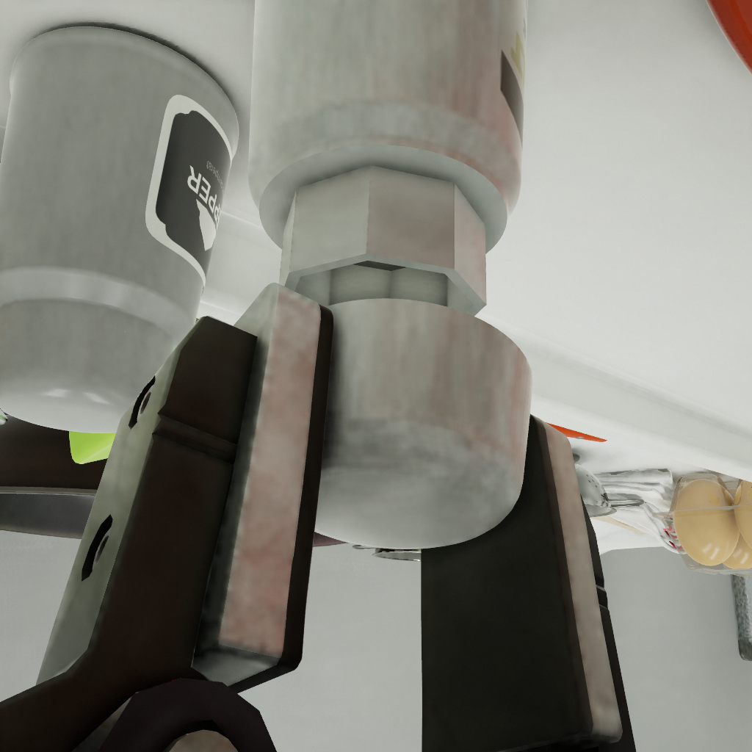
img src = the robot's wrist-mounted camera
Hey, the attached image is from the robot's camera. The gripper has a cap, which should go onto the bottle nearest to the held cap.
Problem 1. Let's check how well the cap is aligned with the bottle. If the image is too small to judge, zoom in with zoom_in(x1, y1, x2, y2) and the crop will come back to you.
zoom_in(180, 200, 590, 610)
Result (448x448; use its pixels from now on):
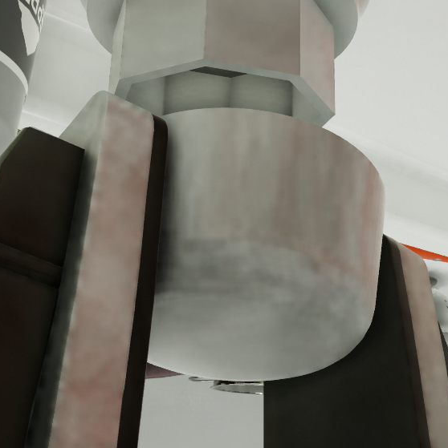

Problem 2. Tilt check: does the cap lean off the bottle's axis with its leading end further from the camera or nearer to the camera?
further

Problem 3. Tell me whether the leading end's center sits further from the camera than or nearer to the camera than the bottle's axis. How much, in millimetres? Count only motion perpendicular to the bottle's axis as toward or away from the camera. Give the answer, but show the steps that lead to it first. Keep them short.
Leading end at (236, 204), bottle at (218, 116)
Gap along the axis ≈ 10.5 mm
Pushed straight on, it lands at (239, 117)
Its miss has a component of 0.5 px further from the camera
Scale that way ≈ 3.69 px/mm
Offset = 0.5 / 3.69 = 0.1 mm
=> further, 0.1 mm

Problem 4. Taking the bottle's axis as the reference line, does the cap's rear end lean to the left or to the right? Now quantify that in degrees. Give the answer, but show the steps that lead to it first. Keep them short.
Leading end at (236, 204)
10 mm back along its center line: (229, 284)
If it were straight, that would be at (234, 293)
The difference has a component of 4.8 px to the left
At about 9.58 px/mm, that's 4.8 / 9.58 = 0.5 mm
Its rear end leans asin(0.5 / 10) = 3° that way, so its leading end points to the right
=> left, 3 deg

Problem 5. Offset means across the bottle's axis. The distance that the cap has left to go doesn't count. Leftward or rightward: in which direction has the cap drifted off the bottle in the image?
Rightward

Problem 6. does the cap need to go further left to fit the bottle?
yes
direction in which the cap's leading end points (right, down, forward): [0.09, -0.82, 0.56]
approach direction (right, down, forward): [0.04, -0.94, 0.33]
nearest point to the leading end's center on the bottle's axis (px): (214, 202)
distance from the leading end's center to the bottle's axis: 2.4 mm
